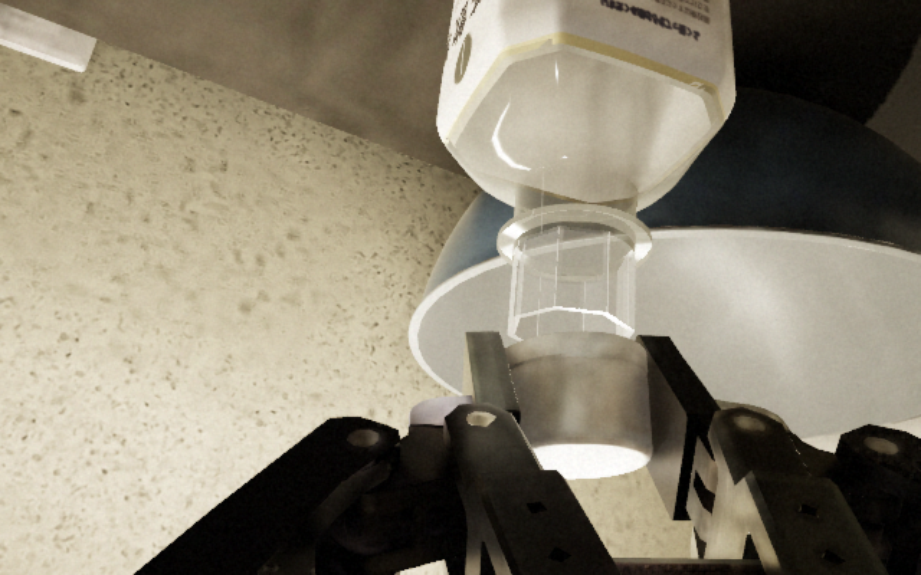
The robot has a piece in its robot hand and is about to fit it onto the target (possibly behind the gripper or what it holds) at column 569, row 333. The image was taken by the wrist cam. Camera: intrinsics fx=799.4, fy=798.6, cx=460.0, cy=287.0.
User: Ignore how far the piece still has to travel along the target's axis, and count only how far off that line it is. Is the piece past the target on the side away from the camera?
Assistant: Yes
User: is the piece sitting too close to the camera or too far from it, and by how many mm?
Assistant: too far from the camera, 4.7 mm
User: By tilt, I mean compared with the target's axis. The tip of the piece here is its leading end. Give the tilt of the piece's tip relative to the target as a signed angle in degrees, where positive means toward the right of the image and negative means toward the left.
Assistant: -5.8°
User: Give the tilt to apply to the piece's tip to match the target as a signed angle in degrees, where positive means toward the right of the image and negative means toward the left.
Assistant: +5.8°
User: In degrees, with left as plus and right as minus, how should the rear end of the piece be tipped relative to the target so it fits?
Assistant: +5.8°
